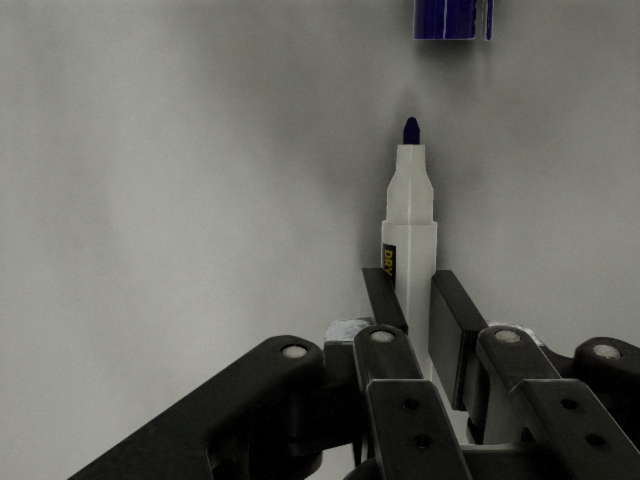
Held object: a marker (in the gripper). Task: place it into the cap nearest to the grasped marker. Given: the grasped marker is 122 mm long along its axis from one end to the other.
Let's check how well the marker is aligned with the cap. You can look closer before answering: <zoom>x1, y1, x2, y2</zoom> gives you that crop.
<zoom>260, 20, 530, 290</zoom>
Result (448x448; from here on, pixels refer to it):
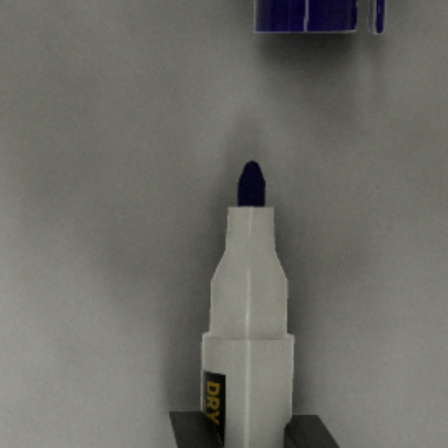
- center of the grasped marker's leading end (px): [252, 160]
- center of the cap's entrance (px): [304, 32]
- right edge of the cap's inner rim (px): [347, 31]
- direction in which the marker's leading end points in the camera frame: [0.00, -0.99, -0.15]
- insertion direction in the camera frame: [-0.01, -0.95, -0.32]
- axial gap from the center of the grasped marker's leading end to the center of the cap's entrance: 19.5 mm
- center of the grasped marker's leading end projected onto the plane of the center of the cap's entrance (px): [256, 33]
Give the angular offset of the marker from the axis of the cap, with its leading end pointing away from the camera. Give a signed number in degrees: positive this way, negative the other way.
10.2
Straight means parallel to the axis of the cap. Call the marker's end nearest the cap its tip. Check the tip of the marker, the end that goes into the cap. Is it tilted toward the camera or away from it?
Away from it
